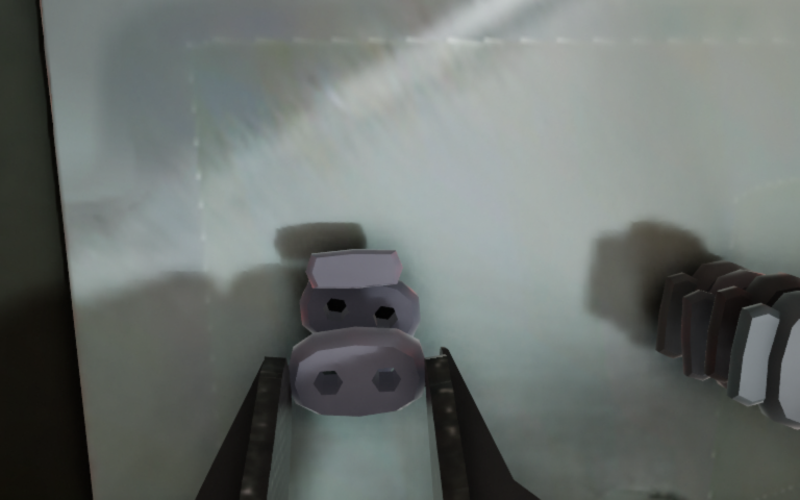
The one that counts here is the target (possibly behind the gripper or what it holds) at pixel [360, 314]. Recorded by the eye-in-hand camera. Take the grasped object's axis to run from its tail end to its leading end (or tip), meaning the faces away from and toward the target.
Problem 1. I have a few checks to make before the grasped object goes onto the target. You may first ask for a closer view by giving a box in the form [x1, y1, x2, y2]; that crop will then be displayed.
[260, 230, 460, 430]
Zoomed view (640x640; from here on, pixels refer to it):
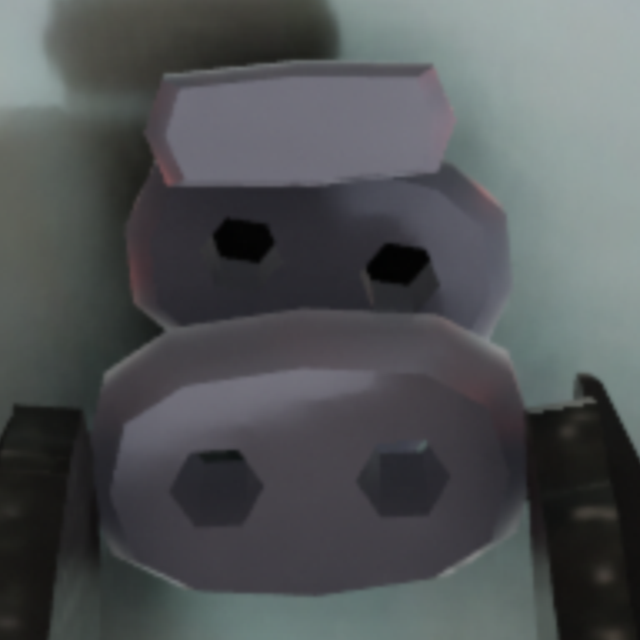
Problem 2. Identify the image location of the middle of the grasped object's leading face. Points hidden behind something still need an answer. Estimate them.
x=312, y=421
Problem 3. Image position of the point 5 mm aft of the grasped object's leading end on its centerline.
x=310, y=464
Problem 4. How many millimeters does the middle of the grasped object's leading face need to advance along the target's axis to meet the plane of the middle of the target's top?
Unclear from nearly end-on: roughly 9 to 22 mm. A side view would settle it.
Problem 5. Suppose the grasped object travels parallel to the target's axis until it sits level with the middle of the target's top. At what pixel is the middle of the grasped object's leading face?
x=312, y=361
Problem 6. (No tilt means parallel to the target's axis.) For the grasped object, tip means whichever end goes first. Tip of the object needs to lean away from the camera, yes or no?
Yes
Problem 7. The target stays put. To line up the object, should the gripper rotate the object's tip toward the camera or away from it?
Rotate the tip 7° away from the camera.
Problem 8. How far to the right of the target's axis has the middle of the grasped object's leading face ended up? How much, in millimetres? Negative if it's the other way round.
-1
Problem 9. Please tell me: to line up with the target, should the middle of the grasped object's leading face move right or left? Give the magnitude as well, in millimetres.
right, 1 mm
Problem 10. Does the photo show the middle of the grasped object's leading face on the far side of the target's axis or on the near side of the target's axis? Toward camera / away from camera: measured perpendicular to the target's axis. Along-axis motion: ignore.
far side
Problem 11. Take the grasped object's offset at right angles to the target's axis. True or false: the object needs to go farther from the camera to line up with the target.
False
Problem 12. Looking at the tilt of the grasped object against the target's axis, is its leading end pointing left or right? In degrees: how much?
right, 1°
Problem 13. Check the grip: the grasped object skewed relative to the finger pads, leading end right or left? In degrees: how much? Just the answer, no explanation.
0°
